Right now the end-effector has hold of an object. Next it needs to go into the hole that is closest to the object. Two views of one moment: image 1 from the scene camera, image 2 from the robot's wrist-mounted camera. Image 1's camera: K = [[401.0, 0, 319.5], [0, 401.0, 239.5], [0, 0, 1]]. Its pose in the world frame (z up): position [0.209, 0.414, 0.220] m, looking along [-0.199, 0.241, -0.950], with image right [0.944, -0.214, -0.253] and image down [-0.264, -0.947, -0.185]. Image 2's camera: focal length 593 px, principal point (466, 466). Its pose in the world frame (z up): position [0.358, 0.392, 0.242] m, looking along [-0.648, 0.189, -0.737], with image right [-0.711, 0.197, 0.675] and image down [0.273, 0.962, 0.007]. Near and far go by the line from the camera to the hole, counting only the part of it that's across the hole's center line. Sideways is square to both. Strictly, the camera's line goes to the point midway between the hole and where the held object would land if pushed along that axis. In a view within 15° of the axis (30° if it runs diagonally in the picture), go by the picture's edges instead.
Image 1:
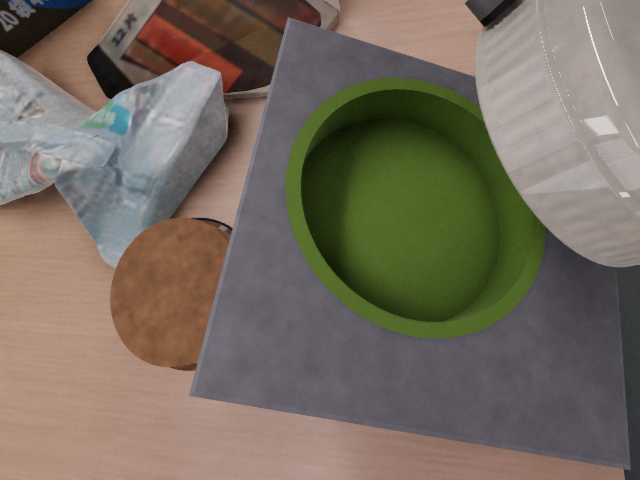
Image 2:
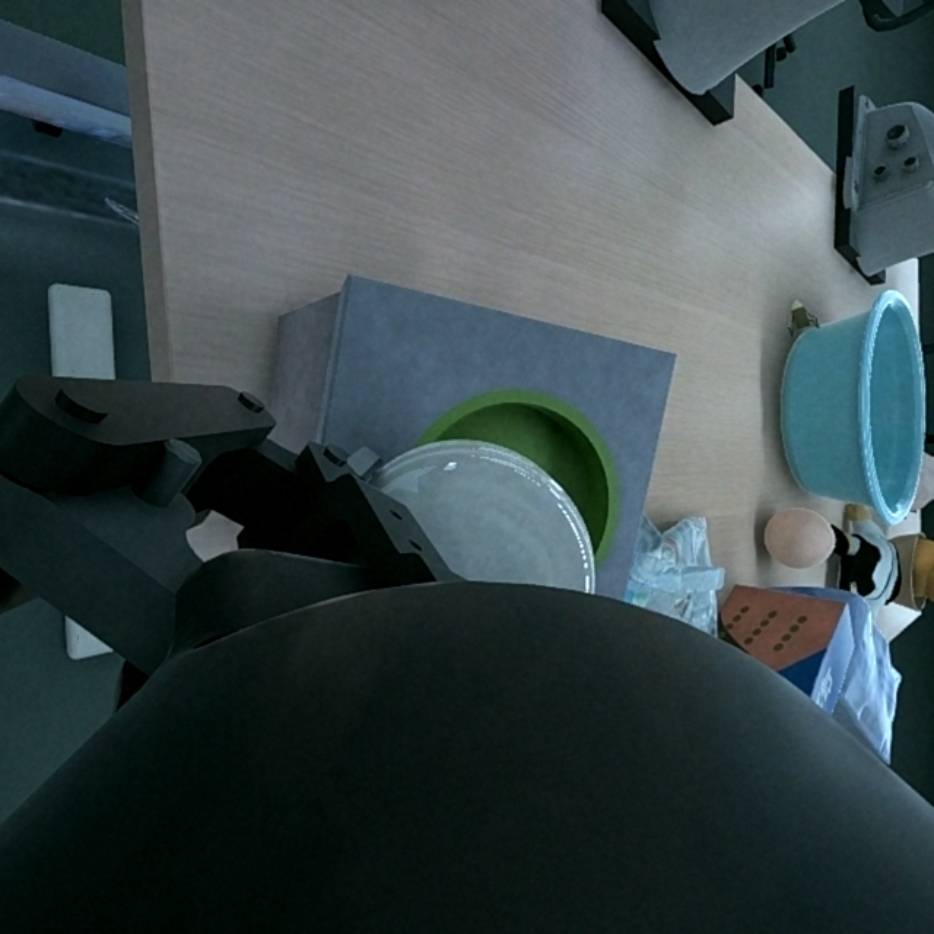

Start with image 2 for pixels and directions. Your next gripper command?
Swing the object's back end 15° to the right, pivoting on its leading end. Shift the object 26.9 mm to the right and 7.1 mm toward the top of the picture. Then push it straight in.
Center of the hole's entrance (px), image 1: (423, 195)
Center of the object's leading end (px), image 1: (577, 129)
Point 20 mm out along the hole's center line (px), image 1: (459, 165)
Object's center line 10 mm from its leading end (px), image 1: (621, 106)
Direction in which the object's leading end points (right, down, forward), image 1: [-0.45, 0.26, 0.85]
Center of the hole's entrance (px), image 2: (512, 510)
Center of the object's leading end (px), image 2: (461, 560)
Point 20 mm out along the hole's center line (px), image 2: (534, 522)
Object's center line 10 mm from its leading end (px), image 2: (461, 571)
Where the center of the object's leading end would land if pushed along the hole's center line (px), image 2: (437, 535)
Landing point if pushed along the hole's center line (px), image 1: (499, 181)

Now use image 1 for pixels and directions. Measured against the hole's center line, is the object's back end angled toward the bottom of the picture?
Yes
